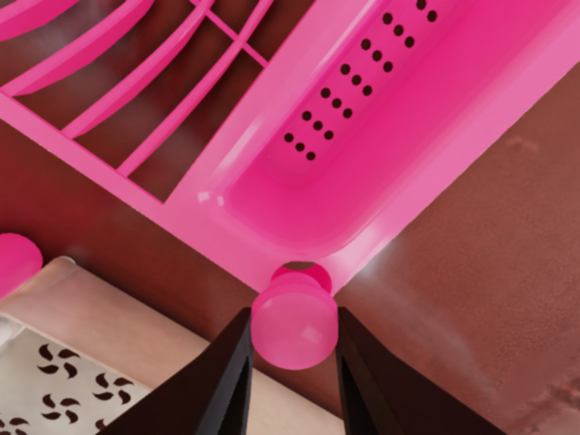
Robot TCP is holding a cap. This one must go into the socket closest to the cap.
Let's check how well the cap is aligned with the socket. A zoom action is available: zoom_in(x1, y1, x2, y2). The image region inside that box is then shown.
zoom_in(230, 220, 370, 360)
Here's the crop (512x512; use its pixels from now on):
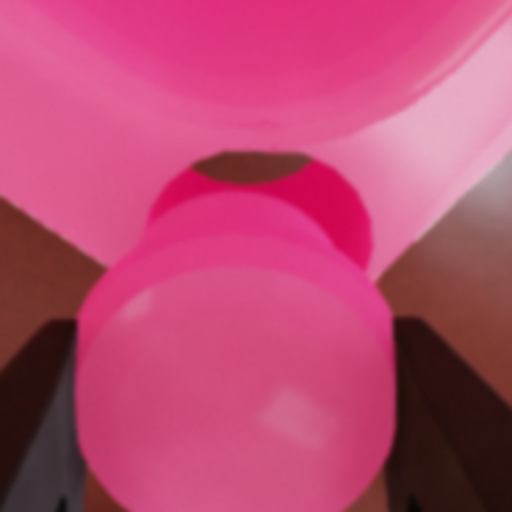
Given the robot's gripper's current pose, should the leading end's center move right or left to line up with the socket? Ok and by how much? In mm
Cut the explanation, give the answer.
3 mm right
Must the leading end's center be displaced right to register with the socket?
Yes
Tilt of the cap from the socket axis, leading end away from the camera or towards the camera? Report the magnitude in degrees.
7° away
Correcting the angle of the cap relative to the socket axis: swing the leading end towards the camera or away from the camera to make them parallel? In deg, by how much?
7° towards
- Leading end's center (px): (234, 293)
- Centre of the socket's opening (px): (258, 243)
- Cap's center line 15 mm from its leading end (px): (235, 377)
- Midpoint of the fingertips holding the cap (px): (234, 373)
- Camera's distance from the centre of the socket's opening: 13.7 cm
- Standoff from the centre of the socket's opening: 9 mm
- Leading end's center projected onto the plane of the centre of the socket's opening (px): (231, 243)
